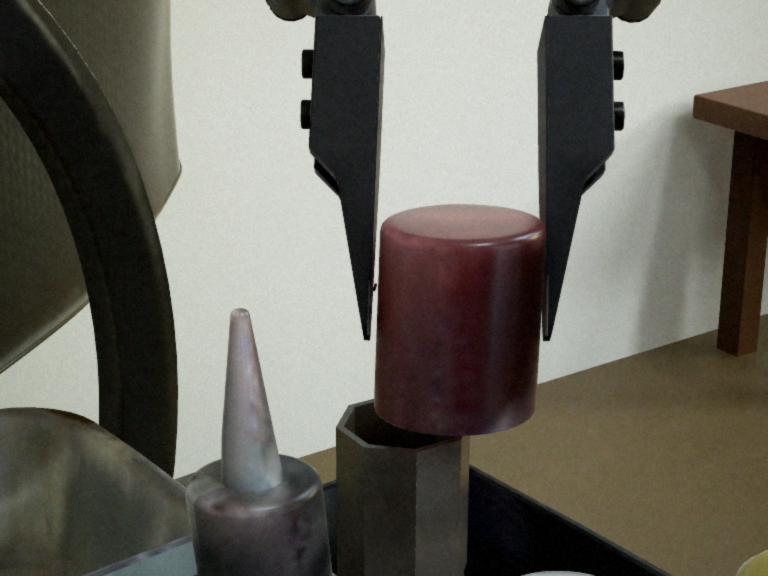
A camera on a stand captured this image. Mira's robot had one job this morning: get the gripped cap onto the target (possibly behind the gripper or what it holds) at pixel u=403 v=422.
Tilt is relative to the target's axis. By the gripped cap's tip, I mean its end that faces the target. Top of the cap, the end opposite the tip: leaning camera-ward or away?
Away

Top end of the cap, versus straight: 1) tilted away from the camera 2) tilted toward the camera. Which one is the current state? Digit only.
1

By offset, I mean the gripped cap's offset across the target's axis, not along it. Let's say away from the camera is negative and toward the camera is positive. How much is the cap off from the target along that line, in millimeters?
+5.8 mm

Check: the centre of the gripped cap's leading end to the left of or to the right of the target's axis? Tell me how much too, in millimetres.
Right, 9.9 mm

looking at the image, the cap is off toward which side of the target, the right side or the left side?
the right side
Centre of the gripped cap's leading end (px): (454, 407)
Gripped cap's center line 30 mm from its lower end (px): (457, 255)
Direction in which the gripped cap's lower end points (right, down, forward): [-0.01, 0.96, 0.27]

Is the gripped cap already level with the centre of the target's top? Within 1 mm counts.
No
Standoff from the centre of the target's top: 6.0 mm
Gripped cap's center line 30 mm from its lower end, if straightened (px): (458, 260)
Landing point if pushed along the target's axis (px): (454, 436)
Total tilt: 5°
